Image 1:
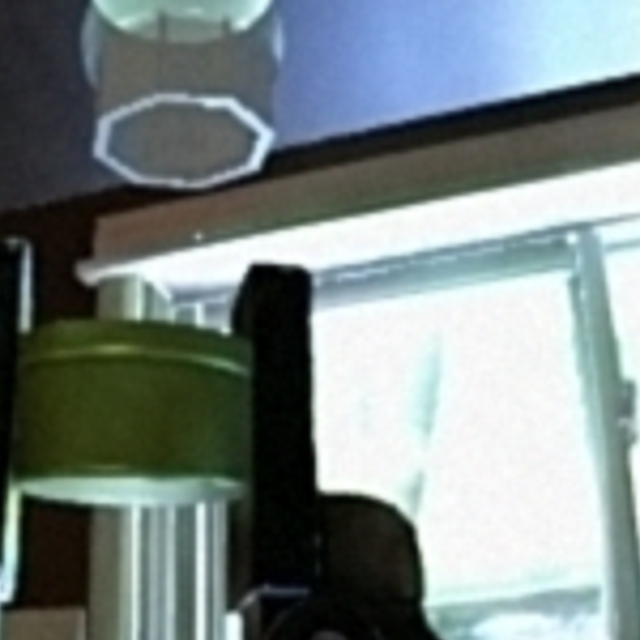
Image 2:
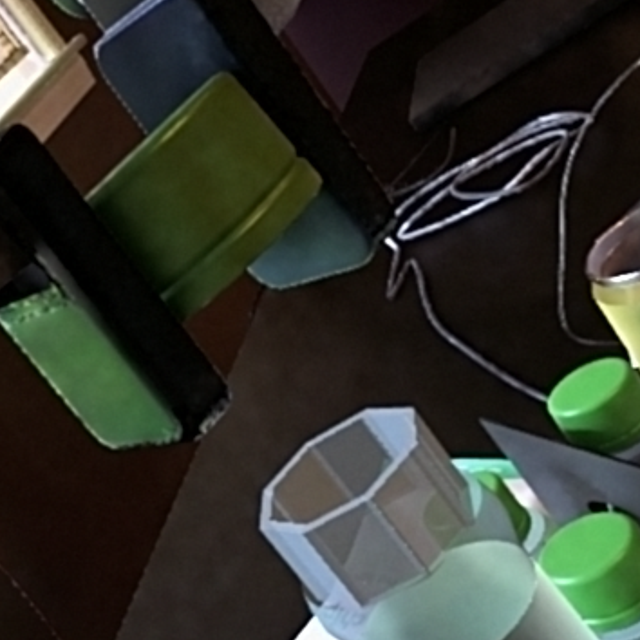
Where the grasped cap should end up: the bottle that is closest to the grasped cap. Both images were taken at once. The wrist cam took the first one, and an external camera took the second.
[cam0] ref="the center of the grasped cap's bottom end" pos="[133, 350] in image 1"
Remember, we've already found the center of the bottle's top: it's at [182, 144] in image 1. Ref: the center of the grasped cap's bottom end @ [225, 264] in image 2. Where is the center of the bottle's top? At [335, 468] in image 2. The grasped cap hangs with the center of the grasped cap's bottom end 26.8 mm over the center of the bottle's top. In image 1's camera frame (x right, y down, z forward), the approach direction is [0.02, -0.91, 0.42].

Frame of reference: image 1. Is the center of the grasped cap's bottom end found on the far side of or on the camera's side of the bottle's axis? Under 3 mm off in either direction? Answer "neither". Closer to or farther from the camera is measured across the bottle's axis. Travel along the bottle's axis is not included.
neither

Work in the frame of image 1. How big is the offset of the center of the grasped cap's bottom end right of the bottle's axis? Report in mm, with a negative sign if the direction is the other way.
-5.3

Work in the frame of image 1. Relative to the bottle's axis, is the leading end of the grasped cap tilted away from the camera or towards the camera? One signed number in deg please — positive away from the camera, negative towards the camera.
-8

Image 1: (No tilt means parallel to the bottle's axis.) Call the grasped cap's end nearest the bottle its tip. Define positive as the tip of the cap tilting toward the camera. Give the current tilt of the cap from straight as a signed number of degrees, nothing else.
8
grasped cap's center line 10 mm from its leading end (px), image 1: [130, 438]
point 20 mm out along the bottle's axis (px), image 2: [235, 340]
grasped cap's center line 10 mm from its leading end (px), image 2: [166, 198]
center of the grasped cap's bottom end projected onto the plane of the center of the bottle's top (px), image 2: [357, 438]
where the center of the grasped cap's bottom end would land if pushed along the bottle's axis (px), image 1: [138, 144]

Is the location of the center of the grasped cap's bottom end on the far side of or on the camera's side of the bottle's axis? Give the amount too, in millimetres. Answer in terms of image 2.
3.3 mm to the far side

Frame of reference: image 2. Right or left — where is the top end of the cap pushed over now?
It is pushed over to the left.
